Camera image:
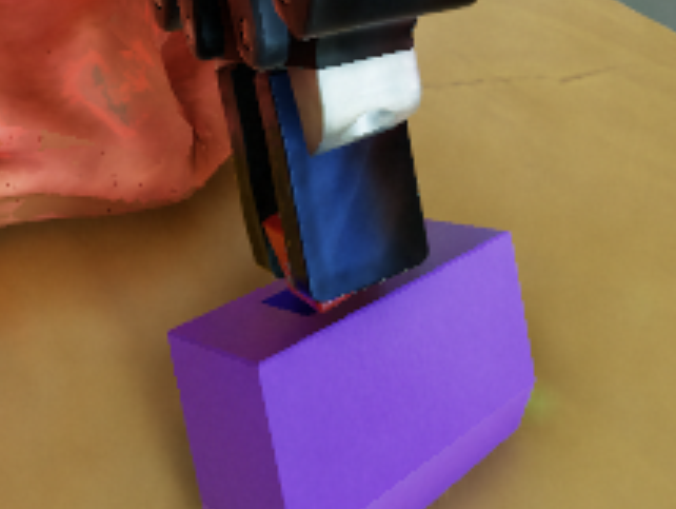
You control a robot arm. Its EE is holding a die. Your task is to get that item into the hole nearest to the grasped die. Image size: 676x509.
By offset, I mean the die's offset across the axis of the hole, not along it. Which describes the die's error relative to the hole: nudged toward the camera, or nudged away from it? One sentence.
It's nudged toward the camera.
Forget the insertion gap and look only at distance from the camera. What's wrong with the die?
Too close to the camera.
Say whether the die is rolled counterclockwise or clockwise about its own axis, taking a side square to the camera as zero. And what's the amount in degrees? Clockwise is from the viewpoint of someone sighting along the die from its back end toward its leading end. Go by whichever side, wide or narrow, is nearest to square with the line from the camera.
Counterclockwise, 15°
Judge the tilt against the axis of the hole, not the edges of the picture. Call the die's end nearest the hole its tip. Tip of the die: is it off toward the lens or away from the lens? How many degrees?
Away from the lens, 5°
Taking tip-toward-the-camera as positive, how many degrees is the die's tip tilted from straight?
-5 degrees
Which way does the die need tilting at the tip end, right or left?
Left
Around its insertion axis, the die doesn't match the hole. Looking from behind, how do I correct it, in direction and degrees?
Counter-clockwise by 13°
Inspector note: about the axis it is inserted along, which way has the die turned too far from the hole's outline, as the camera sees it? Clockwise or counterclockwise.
clockwise
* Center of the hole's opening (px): [320, 290]
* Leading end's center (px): [343, 279]
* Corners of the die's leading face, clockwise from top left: [289, 292], [362, 247], [398, 266], [322, 315]
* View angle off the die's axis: 66°
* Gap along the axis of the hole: 3.7 mm
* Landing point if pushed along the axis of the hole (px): [347, 299]
